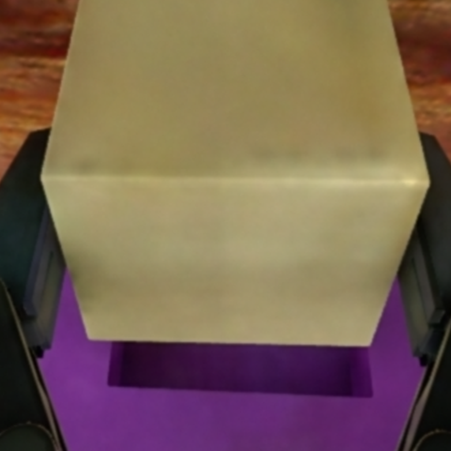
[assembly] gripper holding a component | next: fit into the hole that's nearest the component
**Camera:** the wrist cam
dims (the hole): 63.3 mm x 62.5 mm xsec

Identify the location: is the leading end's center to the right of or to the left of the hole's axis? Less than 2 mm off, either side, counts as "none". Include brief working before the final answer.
Leading end at (228, 220), hole at (239, 265)
Gap along the axis ≈ 24.7 mm
Pushed straight in, it lands at (225, 265)
Its miss has a component of 14.6 px left
Scale that way ≈ 3.78 px/mm
Offset = 14.6 / 3.78 = 3.9 mm
Answer: left
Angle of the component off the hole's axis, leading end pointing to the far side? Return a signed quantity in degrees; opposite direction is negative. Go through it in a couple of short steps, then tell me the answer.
If it were straight, the component would be seen about 28° from end-on
It's seen about 31° from end-on
Its rear end leans 31 - 28 = 3° to the far side, so its leading end points to the near side
Answer: -3
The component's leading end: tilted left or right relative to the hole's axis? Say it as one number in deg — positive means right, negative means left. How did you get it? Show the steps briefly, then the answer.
Leading end at (228, 220)
50 mm back along its center line: (232, 81)
If it were straight, that would be at (236, 92)
The difference has a component of 4.8 px left
At about 5.25 px/mm, that's 4.8 / 5.25 = 0.9 mm
Its rear end leans asin(0.9 / 50) = 1° that way, so its leading end points right
Answer: 1
